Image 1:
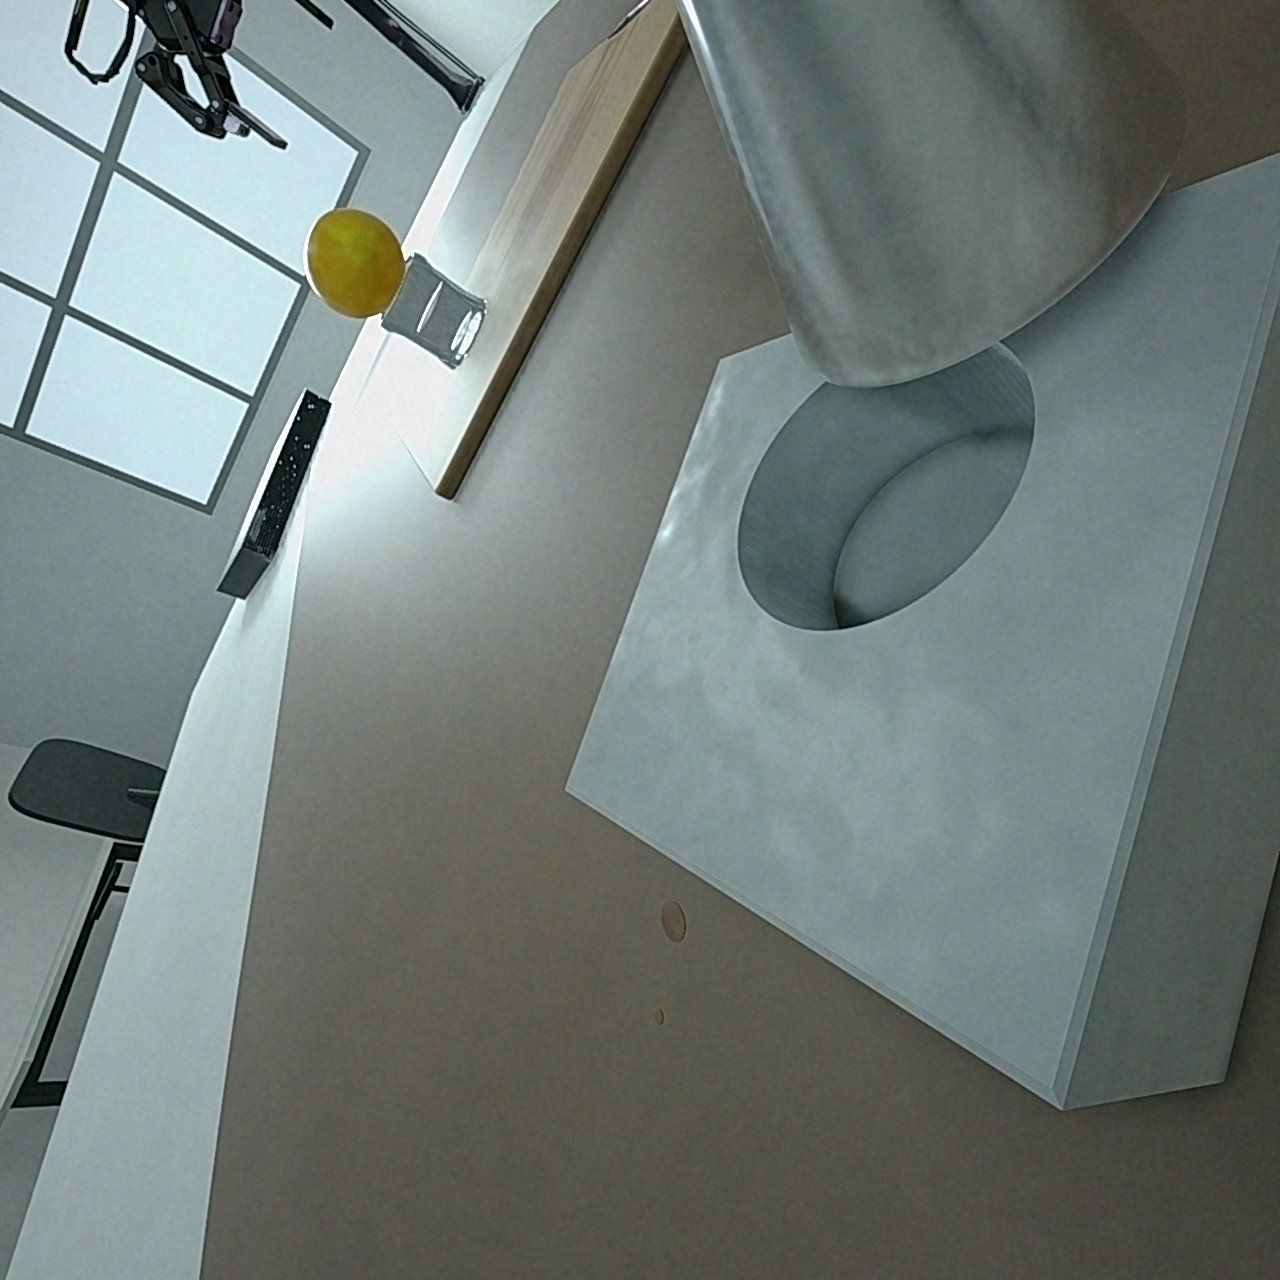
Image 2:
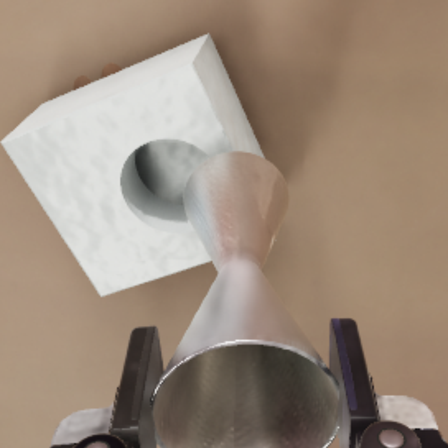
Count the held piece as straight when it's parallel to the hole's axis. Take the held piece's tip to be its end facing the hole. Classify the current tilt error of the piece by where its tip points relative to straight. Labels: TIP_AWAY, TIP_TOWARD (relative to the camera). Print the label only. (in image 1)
TIP_TOWARD
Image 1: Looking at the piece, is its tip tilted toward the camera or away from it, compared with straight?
toward
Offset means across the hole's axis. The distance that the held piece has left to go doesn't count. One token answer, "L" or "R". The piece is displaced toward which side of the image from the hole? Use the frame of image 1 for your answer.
R
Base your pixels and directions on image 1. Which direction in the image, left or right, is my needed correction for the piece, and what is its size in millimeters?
Left, 25.7 mm
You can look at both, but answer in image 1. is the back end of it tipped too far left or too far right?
right
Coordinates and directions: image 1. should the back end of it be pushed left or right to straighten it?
left
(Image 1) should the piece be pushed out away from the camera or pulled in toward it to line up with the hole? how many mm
pulled in toward the camera, 10.2 mm
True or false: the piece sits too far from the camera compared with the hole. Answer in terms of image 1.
True
